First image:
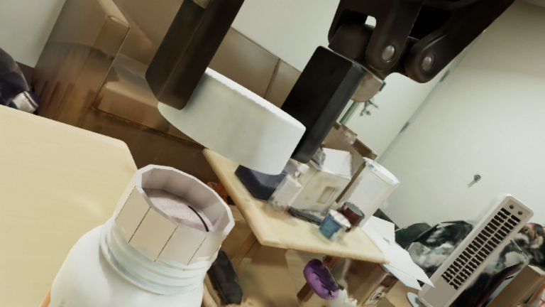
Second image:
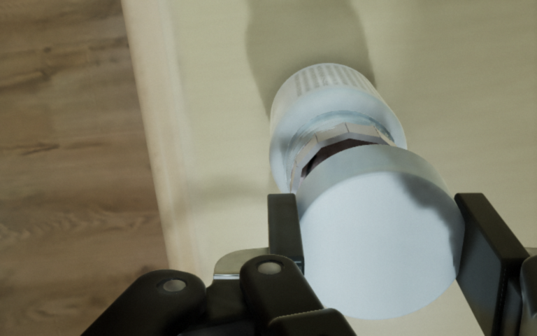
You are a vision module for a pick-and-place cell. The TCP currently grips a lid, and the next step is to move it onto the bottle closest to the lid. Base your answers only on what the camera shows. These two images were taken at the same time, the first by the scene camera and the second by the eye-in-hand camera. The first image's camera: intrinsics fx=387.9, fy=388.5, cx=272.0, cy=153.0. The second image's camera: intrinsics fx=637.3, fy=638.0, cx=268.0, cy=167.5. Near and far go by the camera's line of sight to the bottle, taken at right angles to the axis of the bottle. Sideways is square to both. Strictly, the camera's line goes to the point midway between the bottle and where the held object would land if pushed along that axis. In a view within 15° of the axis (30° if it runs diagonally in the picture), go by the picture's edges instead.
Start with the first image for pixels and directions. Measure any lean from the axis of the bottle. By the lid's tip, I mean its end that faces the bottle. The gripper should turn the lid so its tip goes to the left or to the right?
So the tip goes to the left.

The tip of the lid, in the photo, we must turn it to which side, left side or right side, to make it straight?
left

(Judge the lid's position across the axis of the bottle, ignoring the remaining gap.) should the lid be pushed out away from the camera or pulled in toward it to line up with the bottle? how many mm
pushed out away from the camera, 2.3 mm

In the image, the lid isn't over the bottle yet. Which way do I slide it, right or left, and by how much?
Right, 1.1 mm

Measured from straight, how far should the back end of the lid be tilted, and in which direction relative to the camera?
6°, toward the camera

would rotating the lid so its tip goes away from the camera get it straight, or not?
yes
